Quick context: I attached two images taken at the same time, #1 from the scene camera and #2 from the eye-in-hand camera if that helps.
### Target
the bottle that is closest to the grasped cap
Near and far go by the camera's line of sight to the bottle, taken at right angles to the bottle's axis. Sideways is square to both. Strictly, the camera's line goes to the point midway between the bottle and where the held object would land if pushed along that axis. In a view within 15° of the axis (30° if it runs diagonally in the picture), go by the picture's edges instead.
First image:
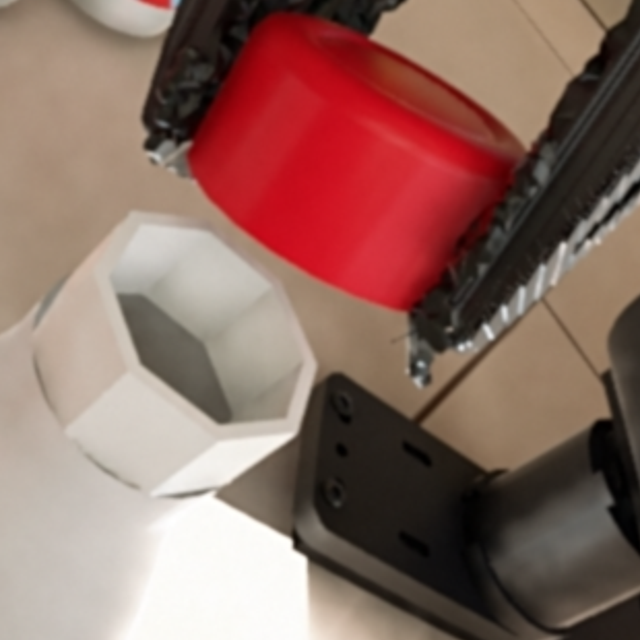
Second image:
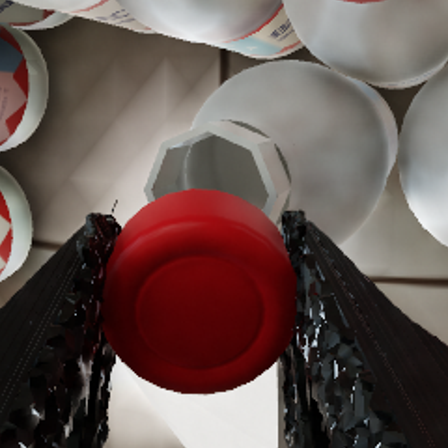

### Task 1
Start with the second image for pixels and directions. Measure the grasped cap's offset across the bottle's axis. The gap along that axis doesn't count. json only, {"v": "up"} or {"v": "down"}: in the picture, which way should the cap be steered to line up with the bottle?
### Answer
{"v": "up"}
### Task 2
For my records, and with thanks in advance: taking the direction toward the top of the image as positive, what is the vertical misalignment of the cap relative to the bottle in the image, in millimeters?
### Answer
-11 mm
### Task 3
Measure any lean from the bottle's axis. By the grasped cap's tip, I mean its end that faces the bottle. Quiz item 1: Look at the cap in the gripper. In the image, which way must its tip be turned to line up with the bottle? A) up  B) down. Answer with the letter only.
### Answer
B
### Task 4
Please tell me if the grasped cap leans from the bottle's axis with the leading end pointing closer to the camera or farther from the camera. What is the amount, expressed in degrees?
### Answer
farther, 13 degrees
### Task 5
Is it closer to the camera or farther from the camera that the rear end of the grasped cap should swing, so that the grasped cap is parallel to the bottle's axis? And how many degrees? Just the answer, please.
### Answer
farther, 13 degrees
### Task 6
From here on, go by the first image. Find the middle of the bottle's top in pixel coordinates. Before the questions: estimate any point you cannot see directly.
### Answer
(212, 321)
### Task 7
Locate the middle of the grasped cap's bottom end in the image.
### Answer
(330, 218)
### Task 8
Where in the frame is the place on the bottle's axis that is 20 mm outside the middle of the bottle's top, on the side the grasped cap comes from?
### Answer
(371, 185)
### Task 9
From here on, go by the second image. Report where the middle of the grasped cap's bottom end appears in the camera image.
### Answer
(199, 276)
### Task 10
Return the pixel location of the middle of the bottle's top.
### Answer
(208, 193)
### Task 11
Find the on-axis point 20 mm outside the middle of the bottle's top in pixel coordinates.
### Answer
(161, 212)
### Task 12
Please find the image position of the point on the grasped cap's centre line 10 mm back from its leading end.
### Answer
(199, 302)
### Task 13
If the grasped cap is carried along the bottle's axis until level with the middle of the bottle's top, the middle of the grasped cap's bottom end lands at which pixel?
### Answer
(216, 264)
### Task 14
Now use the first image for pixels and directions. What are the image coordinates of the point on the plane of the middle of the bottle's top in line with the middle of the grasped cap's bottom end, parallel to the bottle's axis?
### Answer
(272, 267)
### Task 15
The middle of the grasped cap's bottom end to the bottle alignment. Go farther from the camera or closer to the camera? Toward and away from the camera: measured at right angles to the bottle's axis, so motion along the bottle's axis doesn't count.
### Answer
closer
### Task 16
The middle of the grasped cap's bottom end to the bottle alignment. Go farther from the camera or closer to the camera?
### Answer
closer
